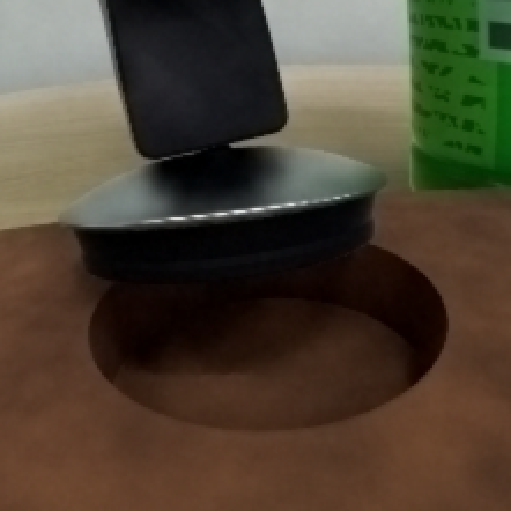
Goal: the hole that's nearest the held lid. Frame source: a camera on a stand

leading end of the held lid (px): (228, 241)
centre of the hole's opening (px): (266, 304)
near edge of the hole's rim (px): (280, 430)
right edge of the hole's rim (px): (438, 292)
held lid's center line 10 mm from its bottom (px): (220, 178)
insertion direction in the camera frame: [0.12, 0.85, 0.52]
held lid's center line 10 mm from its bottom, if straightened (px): (222, 181)
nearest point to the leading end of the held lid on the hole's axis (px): (265, 271)
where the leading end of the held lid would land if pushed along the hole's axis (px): (231, 271)

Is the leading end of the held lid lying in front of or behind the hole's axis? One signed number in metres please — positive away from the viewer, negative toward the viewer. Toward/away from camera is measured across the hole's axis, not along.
0.0107

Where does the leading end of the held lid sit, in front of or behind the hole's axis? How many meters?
behind, 0.0107 m

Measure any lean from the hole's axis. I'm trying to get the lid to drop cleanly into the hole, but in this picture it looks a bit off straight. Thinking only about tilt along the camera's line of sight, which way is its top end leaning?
Away from the camera

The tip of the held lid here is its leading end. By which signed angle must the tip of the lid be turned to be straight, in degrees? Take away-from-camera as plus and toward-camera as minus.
+13°

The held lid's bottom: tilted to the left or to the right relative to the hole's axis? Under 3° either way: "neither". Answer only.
neither

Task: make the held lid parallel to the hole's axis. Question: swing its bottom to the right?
no
